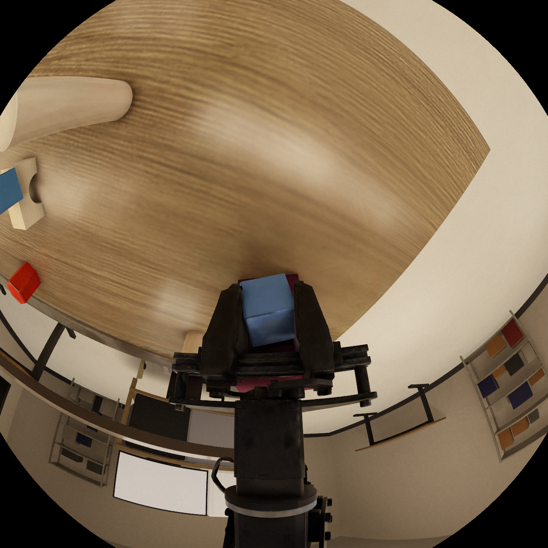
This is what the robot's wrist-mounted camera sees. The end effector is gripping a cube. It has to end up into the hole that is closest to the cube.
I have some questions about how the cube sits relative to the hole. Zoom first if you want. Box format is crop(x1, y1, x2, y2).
crop(220, 270, 320, 370)
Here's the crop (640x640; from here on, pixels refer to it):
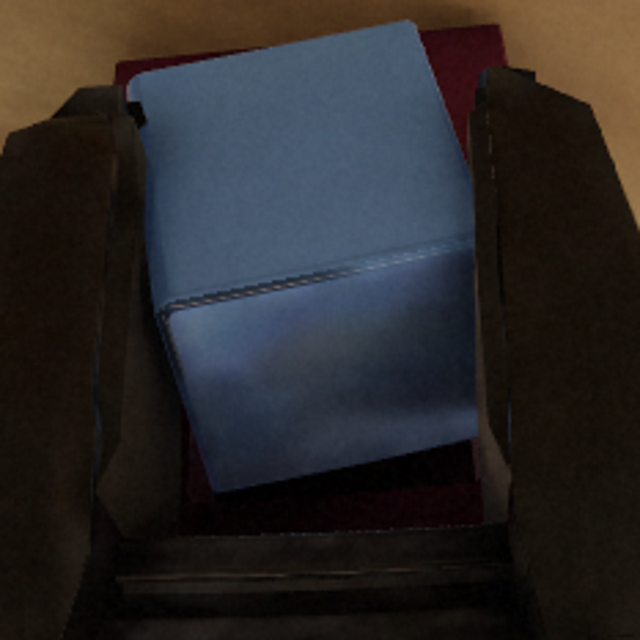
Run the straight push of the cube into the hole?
Not yet. Twist the cube 9° clockwise, as seen from its back end. Then push it straight in.
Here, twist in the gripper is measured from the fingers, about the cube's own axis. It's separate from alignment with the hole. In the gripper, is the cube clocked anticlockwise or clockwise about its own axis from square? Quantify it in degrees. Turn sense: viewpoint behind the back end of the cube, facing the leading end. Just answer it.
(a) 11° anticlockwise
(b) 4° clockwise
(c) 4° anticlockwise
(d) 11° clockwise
a
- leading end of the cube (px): (329, 353)
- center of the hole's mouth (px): (328, 374)
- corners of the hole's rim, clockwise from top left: (195, 278), (453, 254), (482, 481), (187, 506)
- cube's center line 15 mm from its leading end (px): (311, 258)
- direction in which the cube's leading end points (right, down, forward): [0.10, 0.76, 0.64]
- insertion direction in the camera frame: [0.09, 0.77, 0.63]
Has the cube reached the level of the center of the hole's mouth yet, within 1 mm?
no
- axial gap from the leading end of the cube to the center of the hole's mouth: 3.5 mm
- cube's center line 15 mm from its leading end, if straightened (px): (313, 256)
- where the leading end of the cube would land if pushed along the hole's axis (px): (332, 373)
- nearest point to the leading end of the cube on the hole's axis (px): (324, 354)
